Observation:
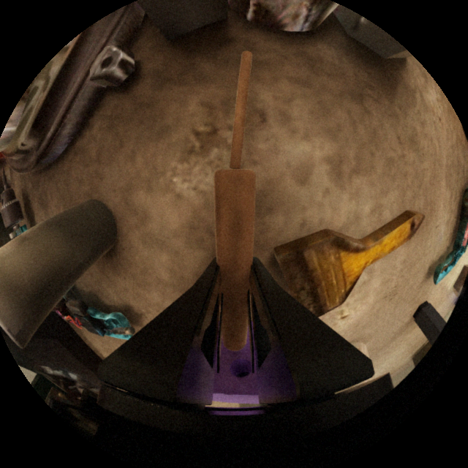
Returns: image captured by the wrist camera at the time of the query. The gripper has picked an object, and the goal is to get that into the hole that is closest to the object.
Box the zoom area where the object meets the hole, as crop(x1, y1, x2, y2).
crop(150, 280, 290, 420)
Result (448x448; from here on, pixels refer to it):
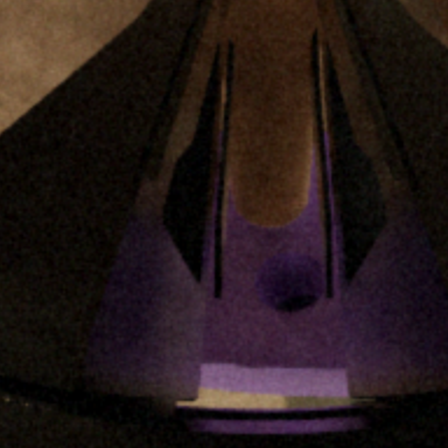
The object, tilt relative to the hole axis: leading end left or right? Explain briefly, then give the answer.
Leading end at (269, 200)
50 mm back along its center line: (272, 59)
If it were straight, that would be at (237, 69)
The difference has a component of 37.2 px right
At about 5.32 px/mm, that's 37.2 / 5.32 = 7.0 mm
Its back end leans asin(7.0 / 50) = 8° that way, so its leading end points left
=> left
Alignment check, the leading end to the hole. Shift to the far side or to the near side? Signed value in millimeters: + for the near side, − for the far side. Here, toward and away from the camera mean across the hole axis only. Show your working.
Leading end at (269, 200), hole at (290, 281)
Gap along the axis ≈ 31.1 mm
Pushed straight in, it lands at (282, 250)
Its miss has a component of 31.9 px to the far side
Scale that way ≈ 3.0 px/mm
Offset = 31.9 / 3.0 = 10.6 mm
=> 10.6
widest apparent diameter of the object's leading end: 72 px
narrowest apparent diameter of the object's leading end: 57 px
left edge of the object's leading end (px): (233, 206)
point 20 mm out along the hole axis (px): (282, 254)
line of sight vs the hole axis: 22 degrees
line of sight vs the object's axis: 33 degrees
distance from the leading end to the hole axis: 10.6 mm
